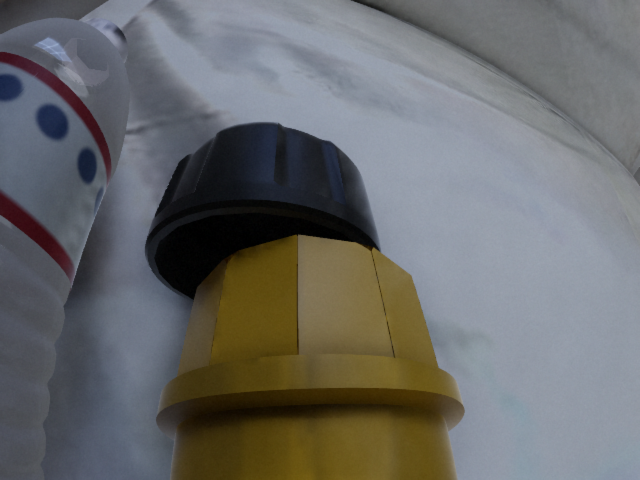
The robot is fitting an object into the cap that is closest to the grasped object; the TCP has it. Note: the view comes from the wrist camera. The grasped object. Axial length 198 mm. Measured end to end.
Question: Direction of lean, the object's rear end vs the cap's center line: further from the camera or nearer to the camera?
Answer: nearer
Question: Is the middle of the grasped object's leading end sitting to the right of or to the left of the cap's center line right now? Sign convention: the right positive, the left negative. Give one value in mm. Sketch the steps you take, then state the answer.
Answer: Leading end at (306, 319), cap at (262, 278)
Gap along the axis ≈ 9.3 mm
Pushed straight in, it lands at (306, 279)
Its miss has a component of 44.2 px to the right
Scale that way ≈ 4.6 px/mm
Offset = 44.2 / 4.6 = 9.6 mm
Final answer: 9.6
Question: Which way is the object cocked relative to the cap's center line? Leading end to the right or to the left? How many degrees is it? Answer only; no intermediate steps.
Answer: 0°
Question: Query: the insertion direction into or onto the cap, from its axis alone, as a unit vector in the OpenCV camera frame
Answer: [-0.03, -0.84, 0.54]
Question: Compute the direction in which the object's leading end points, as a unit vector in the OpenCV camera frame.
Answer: [-0.05, -0.66, 0.75]
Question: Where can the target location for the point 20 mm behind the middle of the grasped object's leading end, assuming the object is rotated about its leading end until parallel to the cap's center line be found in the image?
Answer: (308, 417)
